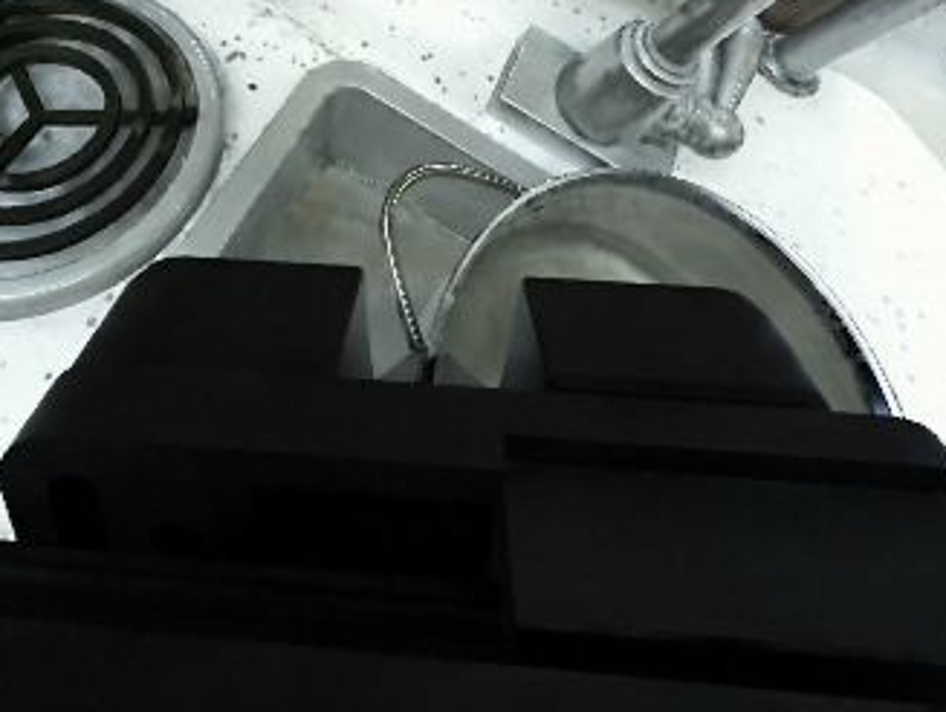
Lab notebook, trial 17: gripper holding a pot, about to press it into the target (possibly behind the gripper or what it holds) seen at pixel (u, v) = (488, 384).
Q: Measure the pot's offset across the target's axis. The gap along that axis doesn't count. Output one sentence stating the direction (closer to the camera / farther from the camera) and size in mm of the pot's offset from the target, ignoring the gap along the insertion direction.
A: The pot is 15.6 mm farther from the camera.
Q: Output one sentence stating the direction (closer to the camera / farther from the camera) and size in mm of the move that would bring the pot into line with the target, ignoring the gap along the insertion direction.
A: Move it 15.6 mm closer to the camera.
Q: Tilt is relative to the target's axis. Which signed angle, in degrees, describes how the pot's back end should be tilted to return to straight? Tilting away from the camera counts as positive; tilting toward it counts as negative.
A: +4°
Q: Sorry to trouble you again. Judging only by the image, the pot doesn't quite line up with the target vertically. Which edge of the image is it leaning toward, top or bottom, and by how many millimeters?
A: Bottom, 8.6 mm
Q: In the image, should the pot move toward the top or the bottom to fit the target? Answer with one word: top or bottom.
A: top
